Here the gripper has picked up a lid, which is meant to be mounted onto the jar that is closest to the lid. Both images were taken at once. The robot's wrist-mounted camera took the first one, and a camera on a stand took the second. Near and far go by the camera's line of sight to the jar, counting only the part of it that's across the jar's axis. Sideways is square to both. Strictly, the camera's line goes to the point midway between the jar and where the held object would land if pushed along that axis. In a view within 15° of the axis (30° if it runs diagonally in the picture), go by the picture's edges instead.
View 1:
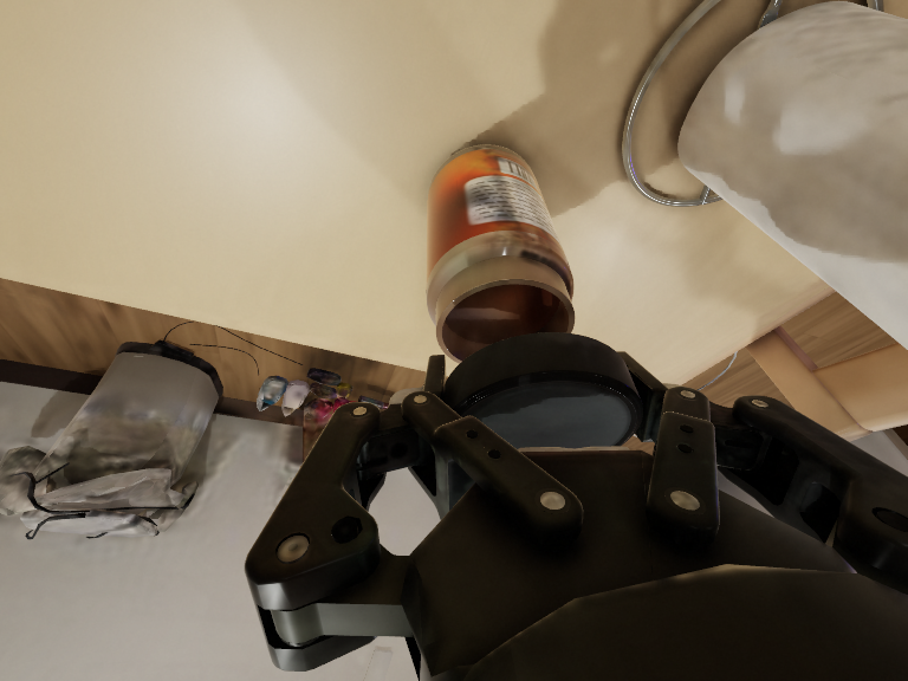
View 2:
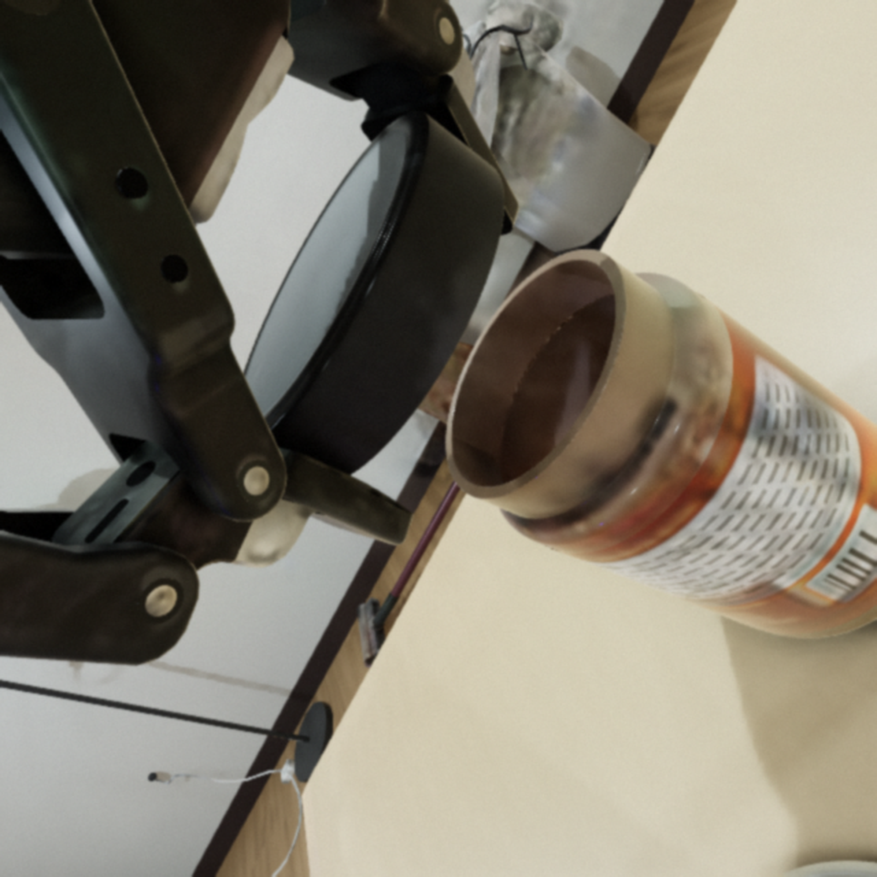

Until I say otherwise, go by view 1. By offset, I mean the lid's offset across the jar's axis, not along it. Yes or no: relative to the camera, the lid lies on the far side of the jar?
No
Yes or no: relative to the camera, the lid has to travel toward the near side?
No
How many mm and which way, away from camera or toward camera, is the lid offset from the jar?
1.0 mm toward the camera.
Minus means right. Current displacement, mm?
-6.7 mm
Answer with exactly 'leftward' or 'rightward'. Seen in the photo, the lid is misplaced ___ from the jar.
rightward
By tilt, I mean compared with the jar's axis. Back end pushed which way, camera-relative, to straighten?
Away from the camera.
